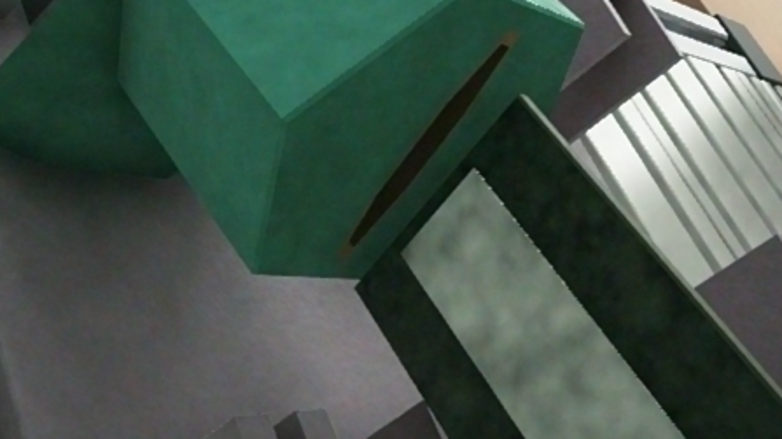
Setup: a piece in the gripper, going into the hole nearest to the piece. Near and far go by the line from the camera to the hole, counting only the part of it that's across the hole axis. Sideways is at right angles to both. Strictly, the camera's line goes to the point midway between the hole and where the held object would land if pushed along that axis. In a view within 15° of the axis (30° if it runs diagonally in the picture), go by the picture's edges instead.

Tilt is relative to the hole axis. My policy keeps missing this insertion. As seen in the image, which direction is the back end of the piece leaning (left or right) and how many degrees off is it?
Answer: Left, 4 degrees

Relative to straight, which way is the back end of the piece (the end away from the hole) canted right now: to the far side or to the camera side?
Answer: Camera side

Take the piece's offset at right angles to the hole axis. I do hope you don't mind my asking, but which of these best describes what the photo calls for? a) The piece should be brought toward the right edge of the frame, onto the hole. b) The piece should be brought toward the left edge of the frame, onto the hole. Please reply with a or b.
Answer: a

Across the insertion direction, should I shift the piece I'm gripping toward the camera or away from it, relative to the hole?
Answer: I should shift it away from the camera.
